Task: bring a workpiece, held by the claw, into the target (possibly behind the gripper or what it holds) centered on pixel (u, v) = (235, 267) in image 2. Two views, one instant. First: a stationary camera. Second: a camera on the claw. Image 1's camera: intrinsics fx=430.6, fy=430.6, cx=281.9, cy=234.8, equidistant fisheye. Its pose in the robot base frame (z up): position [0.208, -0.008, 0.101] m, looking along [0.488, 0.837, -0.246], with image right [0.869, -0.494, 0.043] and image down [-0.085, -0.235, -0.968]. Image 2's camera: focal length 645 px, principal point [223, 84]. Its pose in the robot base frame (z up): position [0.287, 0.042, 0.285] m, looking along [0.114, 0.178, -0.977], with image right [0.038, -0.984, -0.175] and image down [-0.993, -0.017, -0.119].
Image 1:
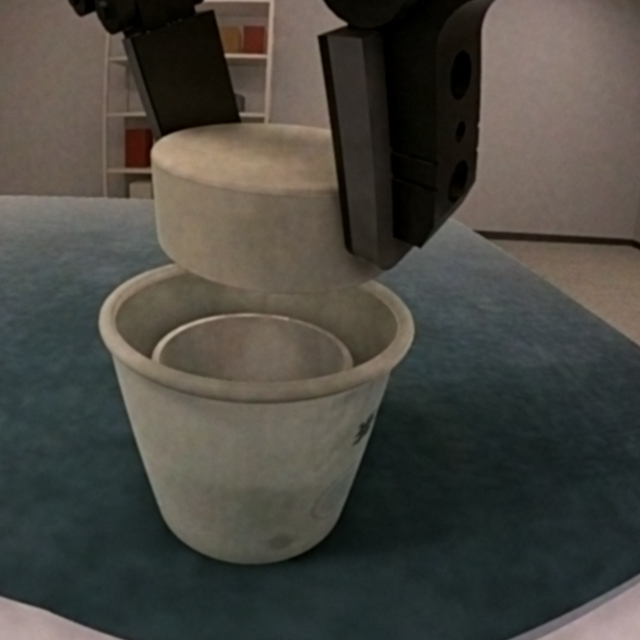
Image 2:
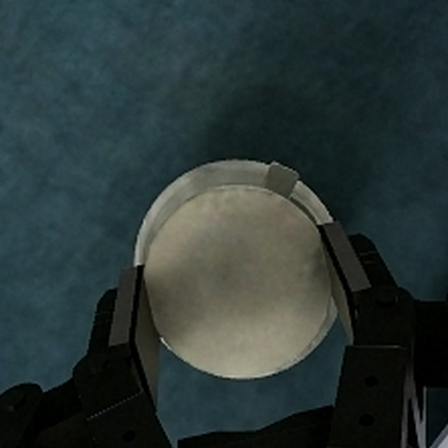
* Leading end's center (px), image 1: [278, 230]
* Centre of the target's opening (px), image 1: [257, 301]
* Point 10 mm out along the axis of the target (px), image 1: [258, 260]
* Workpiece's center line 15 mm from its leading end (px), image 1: [283, 164]
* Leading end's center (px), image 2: [237, 266]
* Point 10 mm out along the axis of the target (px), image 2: [231, 272]
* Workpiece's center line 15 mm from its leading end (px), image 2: [237, 278]
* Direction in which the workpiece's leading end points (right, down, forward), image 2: [0.01, 0.05, 1.00]
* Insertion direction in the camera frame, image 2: [0.17, 0.12, 0.98]
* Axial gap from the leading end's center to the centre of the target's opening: 17.6 mm
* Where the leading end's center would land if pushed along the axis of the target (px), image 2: [245, 258]
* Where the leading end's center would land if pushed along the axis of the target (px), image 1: [275, 303]
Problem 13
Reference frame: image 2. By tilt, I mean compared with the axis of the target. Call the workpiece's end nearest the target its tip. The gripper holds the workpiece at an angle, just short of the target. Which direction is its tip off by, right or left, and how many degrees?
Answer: Left, 10 degrees
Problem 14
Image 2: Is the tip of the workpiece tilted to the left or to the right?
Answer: The tip is tilted to the left.
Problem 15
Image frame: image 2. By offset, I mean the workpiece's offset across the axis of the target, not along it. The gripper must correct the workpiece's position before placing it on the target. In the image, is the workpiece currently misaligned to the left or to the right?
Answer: To the right
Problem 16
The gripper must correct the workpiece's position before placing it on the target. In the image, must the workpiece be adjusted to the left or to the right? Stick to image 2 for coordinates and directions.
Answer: To the left
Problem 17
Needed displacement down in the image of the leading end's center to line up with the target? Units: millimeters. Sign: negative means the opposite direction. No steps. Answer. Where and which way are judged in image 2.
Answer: 3.3
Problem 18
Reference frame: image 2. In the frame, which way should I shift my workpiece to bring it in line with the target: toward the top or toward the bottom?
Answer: bottom
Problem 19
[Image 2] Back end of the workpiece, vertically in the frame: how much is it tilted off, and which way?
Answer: 4°, down
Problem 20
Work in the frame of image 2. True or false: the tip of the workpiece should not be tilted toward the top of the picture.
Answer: True
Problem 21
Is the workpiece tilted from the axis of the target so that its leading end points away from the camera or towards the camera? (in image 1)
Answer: Away
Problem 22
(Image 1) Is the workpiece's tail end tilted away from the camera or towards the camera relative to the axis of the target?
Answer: Towards
